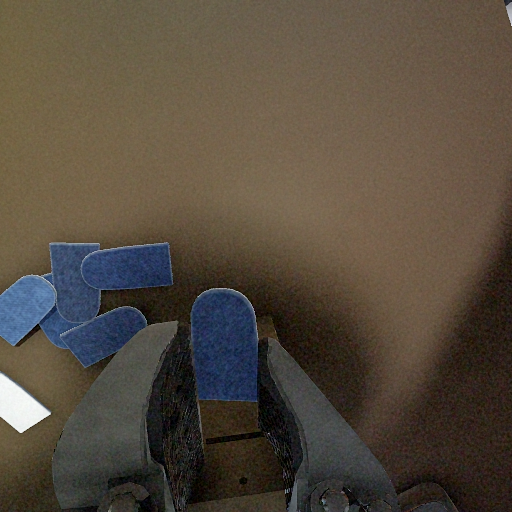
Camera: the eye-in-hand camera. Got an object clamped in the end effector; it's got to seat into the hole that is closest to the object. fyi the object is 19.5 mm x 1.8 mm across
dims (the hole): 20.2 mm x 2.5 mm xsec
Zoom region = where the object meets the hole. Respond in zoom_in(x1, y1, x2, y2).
zoom_in(90, 242, 360, 512)
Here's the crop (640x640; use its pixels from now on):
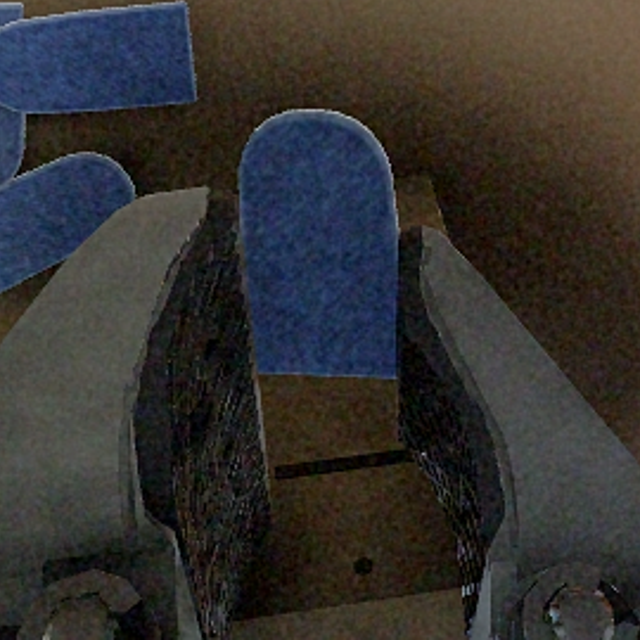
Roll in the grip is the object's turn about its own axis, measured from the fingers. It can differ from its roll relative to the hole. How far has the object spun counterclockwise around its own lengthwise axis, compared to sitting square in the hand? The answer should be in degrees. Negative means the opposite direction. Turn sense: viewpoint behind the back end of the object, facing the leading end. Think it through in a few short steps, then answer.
Across its leading end, its midline runs from (254, 369) to (407, 375)
Square in the fingers, that would run from (252, 379) to (407, 365)
So it's rolled about 11° clockwise
So: -11
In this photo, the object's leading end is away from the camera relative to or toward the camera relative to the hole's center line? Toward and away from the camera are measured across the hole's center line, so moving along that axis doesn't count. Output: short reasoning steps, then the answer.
Leading end at (330, 372), hole at (349, 463)
Gap along the axis ≈ 17.4 mm
Pushed straight in, it lands at (339, 477)
Its miss has a component of 12.9 px toward the camera
Scale that way ≈ 5.66 px/mm
Offset = 12.9 / 5.66 = 2.3 mm
So: Toward
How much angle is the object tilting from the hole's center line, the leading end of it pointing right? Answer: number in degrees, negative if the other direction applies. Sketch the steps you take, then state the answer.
Leading end at (330, 372)
30 mm back along its center line: (314, 165)
If it were straight, that would be at (312, 164)
The difference has a component of 1.6 px right
At about 8.73 px/mm, that's 1.6 / 8.73 = 0.2 mm
Its back end leans asin(0.2 / 30) = 0° that way
So: 0
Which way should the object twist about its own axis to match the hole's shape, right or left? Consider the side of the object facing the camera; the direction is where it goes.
Right
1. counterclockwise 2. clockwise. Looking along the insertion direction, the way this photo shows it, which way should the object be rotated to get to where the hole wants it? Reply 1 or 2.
1
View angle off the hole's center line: 46°
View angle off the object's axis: 50°
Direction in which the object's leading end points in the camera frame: [0.04, 0.92, 0.40]
